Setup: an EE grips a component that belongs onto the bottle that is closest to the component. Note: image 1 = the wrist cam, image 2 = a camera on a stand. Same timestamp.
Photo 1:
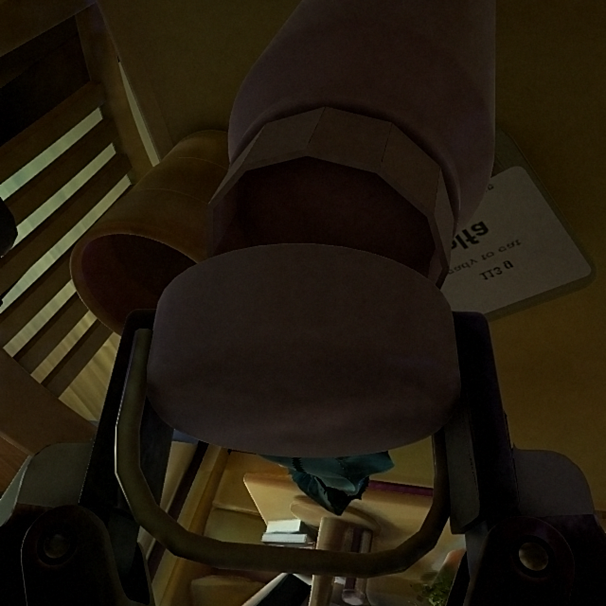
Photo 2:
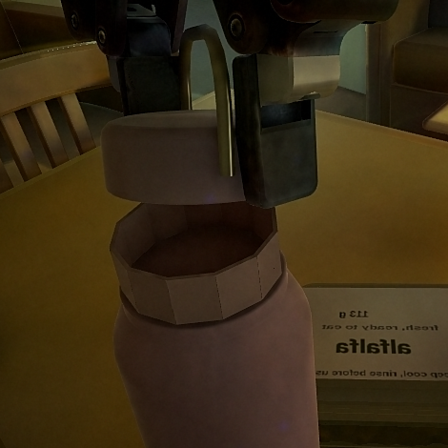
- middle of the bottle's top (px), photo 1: (321, 261)
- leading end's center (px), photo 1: (304, 328)
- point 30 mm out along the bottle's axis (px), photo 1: (284, 370)
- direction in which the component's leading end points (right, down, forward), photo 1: [0.03, -0.86, 0.51]
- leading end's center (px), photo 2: (206, 181)
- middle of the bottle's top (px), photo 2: (195, 226)
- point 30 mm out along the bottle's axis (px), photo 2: (178, 141)
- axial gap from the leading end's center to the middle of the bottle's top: 13.7 mm
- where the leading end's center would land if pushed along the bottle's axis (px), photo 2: (213, 218)
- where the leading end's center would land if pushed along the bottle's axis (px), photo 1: (318, 283)
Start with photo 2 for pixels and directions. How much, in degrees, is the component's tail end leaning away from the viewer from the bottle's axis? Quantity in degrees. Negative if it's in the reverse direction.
17.2
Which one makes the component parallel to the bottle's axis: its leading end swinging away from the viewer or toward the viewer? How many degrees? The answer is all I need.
17.2° away
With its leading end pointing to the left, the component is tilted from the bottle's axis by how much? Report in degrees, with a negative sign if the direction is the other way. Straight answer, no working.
6.1
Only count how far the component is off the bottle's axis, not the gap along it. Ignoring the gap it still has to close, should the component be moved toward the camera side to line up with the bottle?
Yes
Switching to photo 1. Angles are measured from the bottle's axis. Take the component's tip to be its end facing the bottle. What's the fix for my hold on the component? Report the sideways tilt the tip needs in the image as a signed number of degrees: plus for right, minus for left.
14.3°
